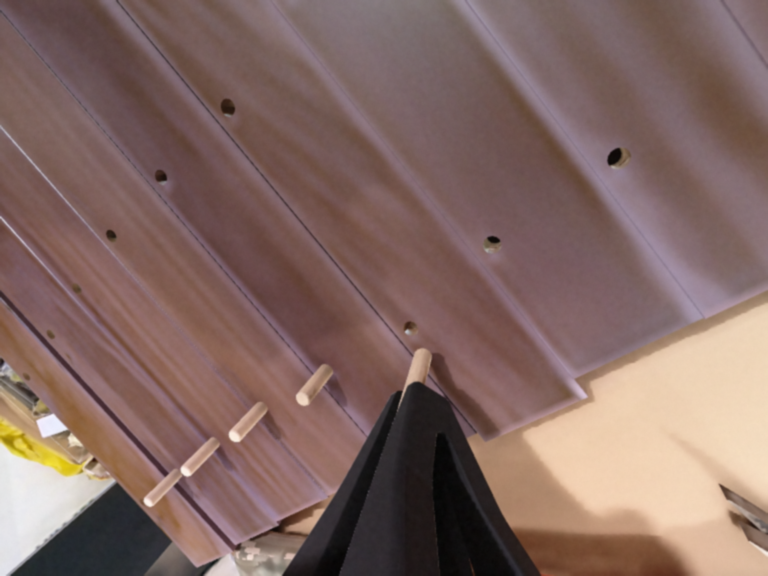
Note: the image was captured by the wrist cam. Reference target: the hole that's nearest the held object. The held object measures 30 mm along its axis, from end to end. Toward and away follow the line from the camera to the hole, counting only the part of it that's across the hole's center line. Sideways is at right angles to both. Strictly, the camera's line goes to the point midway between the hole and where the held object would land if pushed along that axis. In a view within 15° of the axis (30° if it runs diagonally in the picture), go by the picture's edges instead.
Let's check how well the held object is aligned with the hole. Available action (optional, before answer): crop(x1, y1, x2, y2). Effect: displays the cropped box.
crop(380, 290, 490, 400)
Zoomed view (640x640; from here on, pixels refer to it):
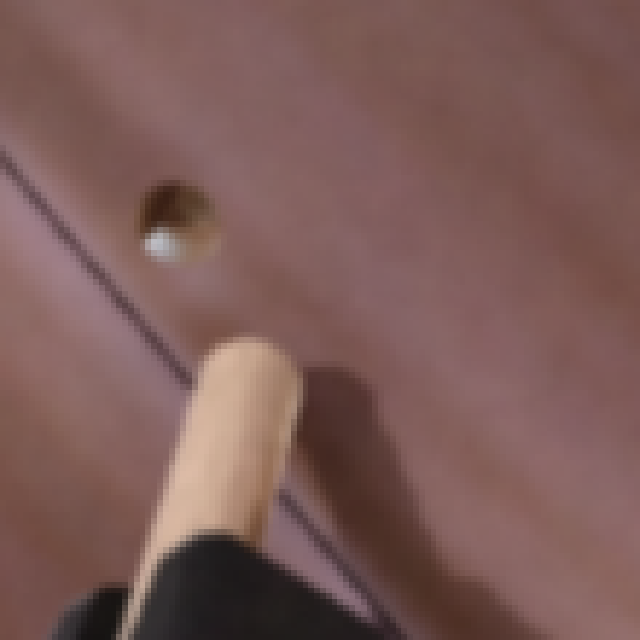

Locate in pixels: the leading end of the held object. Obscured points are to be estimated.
(253, 372)

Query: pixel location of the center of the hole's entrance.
(178, 224)

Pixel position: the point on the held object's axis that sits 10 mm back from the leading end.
(220, 491)

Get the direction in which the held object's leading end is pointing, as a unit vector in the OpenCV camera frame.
[0.25, -0.49, 0.83]

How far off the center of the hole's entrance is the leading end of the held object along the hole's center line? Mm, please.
8.3 mm

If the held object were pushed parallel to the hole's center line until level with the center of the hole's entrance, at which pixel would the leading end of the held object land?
(284, 304)

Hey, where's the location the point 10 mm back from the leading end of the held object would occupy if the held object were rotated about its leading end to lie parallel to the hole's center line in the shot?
(210, 465)

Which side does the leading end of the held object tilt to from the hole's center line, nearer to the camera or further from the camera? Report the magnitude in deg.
7° nearer

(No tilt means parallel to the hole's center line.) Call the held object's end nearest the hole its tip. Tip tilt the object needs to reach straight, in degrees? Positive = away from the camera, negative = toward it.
+7°

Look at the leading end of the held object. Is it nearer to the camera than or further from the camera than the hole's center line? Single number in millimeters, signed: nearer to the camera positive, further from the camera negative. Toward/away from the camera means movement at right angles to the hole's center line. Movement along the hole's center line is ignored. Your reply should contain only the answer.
-1.4

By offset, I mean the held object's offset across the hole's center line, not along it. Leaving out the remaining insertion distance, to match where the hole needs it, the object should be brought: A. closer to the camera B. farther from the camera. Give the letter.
A

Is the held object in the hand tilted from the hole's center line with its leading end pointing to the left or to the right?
Left

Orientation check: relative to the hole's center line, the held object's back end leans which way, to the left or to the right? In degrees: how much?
6° right
